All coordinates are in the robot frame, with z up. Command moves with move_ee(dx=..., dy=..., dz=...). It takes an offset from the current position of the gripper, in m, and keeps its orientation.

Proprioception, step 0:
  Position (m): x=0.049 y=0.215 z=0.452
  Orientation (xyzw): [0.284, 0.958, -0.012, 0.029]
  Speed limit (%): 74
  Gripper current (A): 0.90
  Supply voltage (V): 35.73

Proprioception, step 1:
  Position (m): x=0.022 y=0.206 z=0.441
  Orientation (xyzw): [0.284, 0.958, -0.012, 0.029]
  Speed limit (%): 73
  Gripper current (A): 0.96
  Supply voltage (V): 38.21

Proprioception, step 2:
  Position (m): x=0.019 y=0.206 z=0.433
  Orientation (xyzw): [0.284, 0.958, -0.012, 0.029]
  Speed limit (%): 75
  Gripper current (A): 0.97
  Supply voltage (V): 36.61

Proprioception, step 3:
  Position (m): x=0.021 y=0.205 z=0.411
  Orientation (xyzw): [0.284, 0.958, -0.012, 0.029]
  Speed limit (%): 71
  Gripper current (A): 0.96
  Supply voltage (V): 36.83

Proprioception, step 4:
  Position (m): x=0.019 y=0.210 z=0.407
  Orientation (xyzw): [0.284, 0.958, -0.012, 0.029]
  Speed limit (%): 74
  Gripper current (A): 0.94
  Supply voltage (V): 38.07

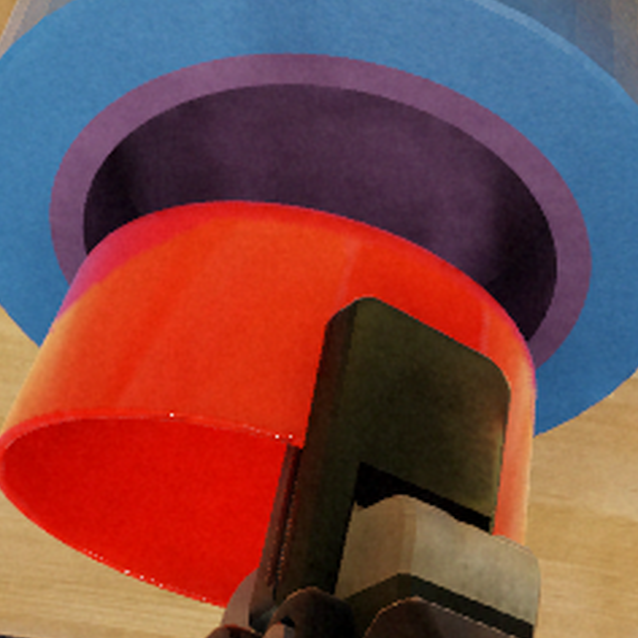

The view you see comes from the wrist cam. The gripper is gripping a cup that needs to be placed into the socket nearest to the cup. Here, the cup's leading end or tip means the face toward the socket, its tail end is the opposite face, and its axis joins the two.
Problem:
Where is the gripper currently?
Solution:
x=0.019 y=0.210 z=0.407

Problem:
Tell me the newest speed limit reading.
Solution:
74%

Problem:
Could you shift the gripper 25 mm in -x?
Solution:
move_ee(dx=-0.025, dy=0.000, dz=0.000)

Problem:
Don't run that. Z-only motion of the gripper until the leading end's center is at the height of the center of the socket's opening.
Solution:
move_ee(dx=0.000, dy=0.000, dz=-0.008)
